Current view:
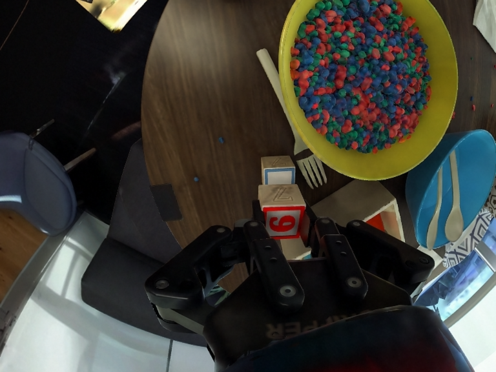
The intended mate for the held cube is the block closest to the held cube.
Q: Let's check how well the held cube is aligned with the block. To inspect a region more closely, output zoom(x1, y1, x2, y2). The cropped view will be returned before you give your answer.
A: zoom(210, 150, 320, 260)
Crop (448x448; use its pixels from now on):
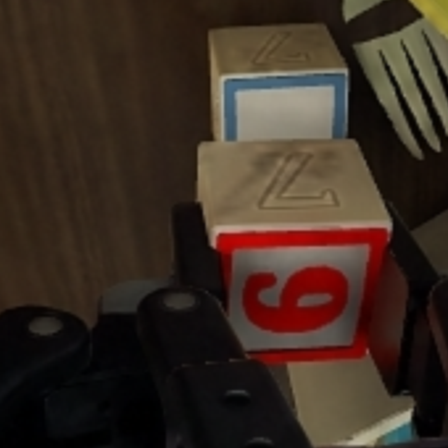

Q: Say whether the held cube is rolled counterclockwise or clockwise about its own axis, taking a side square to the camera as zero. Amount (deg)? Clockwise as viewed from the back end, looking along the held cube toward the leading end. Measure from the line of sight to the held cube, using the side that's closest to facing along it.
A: Clockwise, 16 deg

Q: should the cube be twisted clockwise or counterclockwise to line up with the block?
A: counterclockwise

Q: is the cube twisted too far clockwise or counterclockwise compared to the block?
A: clockwise

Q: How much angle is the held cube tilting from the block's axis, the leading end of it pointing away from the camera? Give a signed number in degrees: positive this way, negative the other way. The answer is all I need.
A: 0

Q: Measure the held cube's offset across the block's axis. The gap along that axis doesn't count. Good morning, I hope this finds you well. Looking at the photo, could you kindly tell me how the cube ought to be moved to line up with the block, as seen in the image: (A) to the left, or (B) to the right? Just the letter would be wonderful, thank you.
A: B

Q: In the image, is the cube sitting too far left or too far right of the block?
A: Left

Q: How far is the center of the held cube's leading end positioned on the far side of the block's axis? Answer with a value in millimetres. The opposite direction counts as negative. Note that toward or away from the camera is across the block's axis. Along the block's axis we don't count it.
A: -5
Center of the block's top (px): (285, 132)
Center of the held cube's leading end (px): (272, 205)
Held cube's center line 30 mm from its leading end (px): (297, 300)
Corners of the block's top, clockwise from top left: (223, 80), (348, 73), (342, 180), (225, 189)
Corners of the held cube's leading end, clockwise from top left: (196, 139), (355, 136), (339, 263), (193, 268)
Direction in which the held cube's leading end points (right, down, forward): [-0.03, -0.49, 0.87]
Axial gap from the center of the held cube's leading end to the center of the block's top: 35 mm
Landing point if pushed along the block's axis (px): (249, 123)
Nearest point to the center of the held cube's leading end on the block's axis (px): (313, 214)
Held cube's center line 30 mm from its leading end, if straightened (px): (298, 300)
